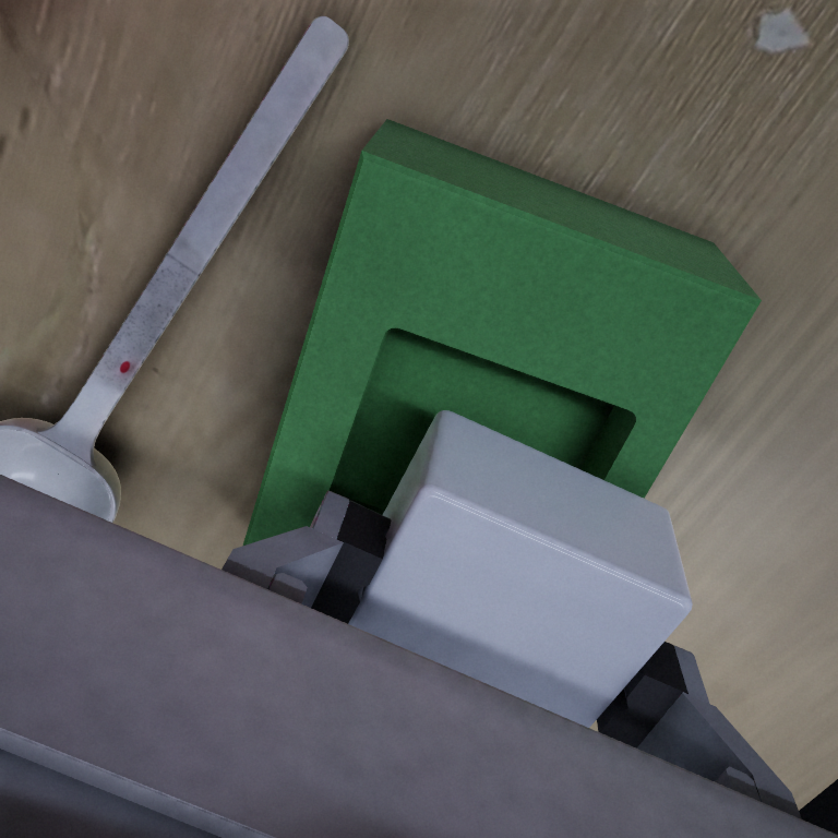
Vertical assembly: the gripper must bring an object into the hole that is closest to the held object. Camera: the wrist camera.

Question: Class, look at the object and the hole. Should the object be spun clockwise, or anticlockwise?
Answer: anticlockwise

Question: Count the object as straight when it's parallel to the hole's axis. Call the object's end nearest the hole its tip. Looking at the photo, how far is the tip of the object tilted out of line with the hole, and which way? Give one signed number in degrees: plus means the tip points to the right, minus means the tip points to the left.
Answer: 2°

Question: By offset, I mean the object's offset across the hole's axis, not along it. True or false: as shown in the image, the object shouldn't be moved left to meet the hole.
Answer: False

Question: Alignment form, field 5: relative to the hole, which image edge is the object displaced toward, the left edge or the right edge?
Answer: Right edge

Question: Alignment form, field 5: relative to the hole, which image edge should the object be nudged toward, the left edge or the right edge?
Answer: Left edge

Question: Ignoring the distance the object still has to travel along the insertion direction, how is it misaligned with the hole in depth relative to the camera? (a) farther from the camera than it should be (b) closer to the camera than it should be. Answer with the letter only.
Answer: a
